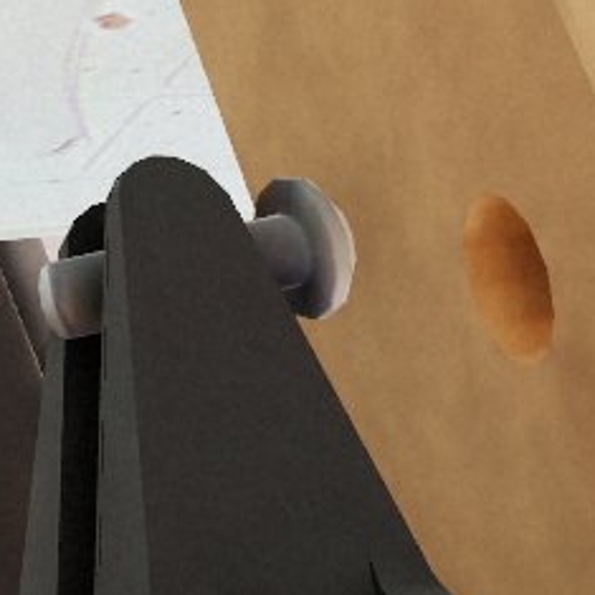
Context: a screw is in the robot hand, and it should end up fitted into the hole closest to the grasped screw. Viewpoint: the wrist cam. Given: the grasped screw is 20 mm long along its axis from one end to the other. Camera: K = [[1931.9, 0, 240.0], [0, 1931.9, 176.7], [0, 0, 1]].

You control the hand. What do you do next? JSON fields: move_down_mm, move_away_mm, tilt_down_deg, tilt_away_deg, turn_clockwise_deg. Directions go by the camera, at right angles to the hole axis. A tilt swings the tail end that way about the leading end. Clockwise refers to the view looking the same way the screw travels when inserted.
{"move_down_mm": 5.0, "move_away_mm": 0.2, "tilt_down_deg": -1, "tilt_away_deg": 13, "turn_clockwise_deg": 0}
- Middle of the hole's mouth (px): (507, 279)
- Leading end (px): (326, 242)
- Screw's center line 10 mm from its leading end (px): (199, 269)
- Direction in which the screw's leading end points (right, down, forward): [0.82, -0.16, 0.55]
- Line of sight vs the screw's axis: 54.7°
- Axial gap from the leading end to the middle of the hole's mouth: 12.5 mm
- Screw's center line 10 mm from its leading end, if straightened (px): (184, 272)
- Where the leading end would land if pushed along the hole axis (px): (492, 206)
